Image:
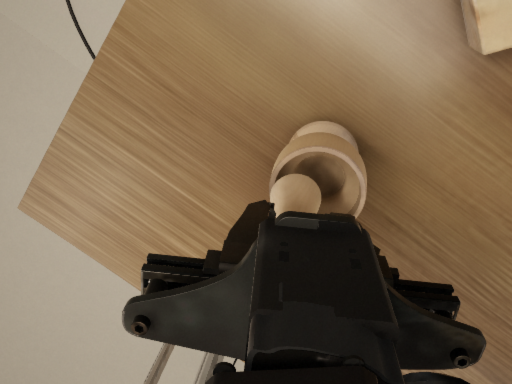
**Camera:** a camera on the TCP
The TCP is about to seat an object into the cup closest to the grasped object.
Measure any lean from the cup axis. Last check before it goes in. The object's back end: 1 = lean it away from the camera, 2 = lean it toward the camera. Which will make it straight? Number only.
1

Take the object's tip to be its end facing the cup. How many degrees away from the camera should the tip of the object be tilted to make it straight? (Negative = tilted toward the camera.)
-3.7°

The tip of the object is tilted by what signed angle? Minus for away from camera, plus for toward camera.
-3.7°

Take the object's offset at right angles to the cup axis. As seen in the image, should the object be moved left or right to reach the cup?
Right

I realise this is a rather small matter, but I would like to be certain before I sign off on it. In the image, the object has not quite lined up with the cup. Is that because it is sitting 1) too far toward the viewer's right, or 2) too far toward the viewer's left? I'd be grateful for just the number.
2

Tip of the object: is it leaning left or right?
Left.

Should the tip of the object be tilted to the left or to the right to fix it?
The tip should be tilted to the right.

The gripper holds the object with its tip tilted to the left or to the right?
The tip is tilted to the left.

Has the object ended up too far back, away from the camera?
Yes
